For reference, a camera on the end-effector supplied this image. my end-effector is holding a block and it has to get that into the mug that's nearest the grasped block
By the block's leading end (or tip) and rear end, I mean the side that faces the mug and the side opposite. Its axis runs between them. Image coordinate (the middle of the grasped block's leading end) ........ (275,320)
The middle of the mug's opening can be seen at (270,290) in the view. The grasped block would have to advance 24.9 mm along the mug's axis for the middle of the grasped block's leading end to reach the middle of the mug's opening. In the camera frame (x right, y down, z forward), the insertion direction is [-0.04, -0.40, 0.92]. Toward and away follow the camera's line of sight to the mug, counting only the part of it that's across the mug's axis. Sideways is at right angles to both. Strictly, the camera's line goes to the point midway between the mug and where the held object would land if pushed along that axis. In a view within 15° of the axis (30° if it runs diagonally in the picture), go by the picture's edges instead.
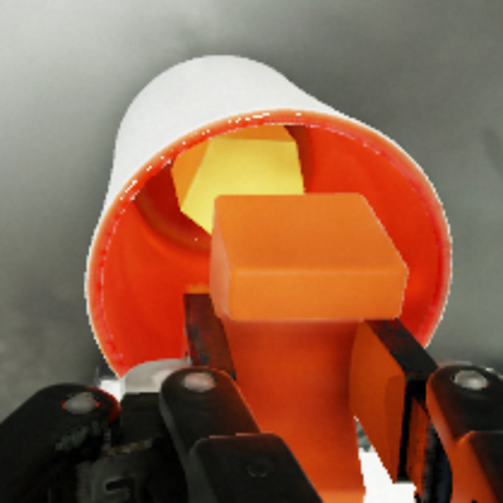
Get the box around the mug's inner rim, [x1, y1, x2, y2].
[100, 123, 440, 430]
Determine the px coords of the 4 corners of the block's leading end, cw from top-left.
(213,191), (364,190), (328,428), (200,430)
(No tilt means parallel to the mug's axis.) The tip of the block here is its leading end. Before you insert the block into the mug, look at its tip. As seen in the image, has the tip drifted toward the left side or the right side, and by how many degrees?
The right side, 3 degrees
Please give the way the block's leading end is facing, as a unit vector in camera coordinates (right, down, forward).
[-0.03, -0.49, 0.87]
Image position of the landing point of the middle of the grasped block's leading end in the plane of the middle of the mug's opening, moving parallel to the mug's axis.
(256,270)
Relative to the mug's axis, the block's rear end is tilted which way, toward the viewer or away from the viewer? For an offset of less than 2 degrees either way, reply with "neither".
Away
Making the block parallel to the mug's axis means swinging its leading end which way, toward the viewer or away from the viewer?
Away
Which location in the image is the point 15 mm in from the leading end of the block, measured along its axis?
(288,363)
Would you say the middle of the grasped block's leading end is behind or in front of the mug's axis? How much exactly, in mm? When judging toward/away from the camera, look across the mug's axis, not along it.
6 mm in front
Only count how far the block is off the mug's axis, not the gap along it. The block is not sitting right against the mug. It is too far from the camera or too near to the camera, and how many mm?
Too near to the camera, by 6 mm.
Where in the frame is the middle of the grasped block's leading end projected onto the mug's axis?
(291,341)
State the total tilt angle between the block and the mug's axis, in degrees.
6
